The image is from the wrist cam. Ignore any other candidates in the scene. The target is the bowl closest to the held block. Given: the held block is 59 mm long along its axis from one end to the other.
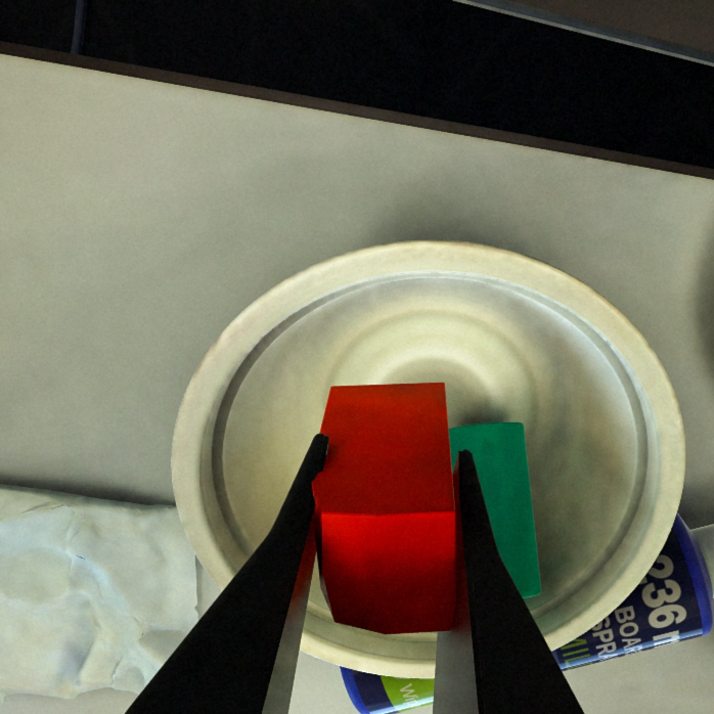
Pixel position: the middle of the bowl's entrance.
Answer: [433, 492]

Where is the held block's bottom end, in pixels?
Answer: [390, 433]

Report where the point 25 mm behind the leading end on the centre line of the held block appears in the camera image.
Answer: [387, 484]

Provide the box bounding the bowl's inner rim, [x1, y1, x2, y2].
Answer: [201, 272, 657, 658]

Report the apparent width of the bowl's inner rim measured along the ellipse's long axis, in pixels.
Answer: 456

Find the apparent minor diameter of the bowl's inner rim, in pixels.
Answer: 385

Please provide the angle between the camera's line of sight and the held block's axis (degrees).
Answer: 28

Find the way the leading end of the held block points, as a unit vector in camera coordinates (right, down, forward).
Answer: [-0.07, -0.43, 0.90]

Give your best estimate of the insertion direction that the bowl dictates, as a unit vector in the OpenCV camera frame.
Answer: [-0.07, -0.44, 0.89]

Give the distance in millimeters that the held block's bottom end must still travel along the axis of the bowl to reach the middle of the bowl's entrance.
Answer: 19.7 mm

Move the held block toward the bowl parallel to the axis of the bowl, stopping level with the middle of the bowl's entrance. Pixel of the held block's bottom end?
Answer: [393, 399]

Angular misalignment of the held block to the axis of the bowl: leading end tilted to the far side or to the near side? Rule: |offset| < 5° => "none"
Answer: none

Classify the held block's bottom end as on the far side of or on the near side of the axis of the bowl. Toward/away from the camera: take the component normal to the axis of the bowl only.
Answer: Near side

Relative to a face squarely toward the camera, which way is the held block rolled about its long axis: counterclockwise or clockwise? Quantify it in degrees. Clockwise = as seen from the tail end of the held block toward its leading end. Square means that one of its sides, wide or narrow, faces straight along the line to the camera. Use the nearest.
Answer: 6° counterclockwise

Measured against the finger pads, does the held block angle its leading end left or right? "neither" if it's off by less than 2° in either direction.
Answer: neither

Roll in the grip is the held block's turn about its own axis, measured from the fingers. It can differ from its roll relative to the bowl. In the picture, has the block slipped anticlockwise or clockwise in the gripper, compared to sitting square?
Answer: anticlockwise

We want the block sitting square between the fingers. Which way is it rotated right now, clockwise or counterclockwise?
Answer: Right now it's rotated counterclockwise, by 10°.
